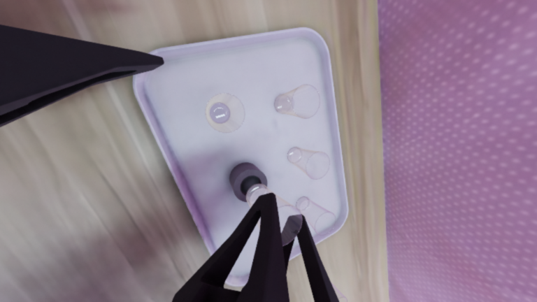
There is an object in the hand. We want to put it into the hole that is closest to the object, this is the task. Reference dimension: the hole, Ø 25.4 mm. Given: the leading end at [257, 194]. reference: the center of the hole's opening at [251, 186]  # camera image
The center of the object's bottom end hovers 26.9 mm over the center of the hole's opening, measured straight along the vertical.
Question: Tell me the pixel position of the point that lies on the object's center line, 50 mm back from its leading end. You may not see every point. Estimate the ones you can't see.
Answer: [280, 222]
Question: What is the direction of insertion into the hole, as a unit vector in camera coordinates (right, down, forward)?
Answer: [-0.37, -0.20, 0.91]
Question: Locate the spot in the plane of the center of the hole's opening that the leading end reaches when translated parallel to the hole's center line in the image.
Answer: [249, 184]
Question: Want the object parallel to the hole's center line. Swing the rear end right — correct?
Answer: no
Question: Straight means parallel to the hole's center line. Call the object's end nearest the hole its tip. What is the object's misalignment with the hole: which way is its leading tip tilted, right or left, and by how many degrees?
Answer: Left, 2.3 degrees
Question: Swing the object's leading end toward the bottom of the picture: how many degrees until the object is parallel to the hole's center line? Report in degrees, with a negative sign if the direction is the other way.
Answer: -0.1
